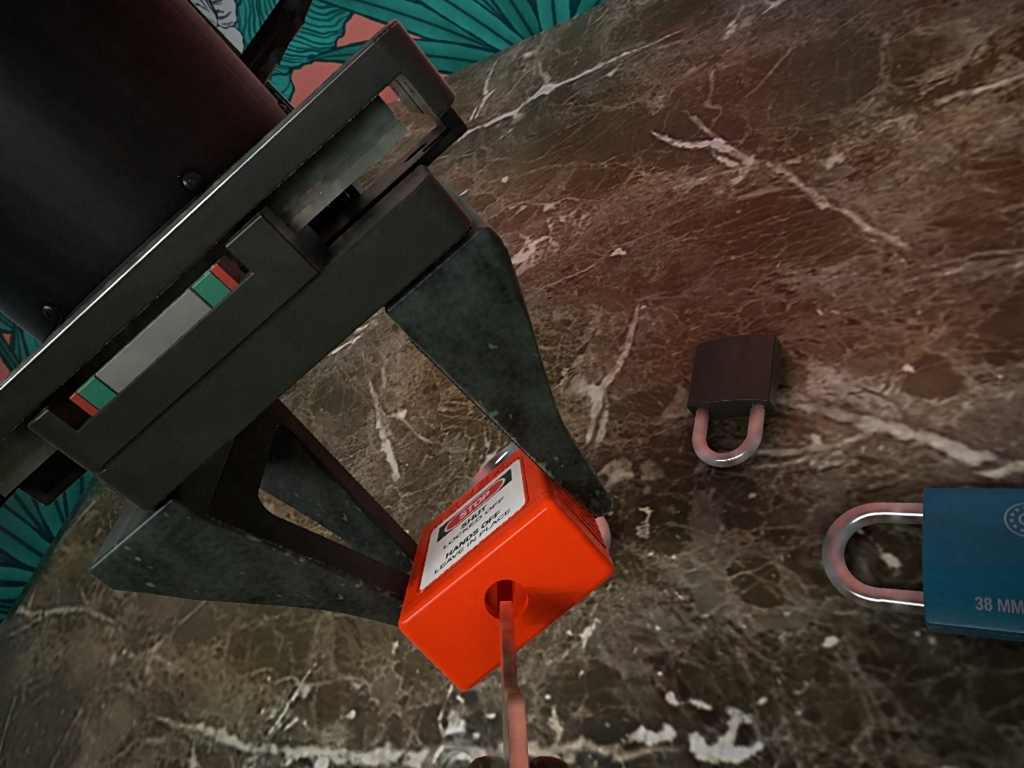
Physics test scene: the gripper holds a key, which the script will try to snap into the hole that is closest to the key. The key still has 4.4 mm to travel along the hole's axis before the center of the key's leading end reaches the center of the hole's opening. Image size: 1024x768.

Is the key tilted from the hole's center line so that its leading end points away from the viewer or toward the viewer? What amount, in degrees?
Toward, 2.1°
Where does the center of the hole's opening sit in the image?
(506, 600)
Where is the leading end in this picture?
(505, 610)
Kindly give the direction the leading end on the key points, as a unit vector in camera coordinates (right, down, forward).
[-0.04, -0.22, 0.97]
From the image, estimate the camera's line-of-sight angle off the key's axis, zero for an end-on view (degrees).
31.0°
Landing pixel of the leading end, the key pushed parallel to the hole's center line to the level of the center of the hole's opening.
(505, 598)
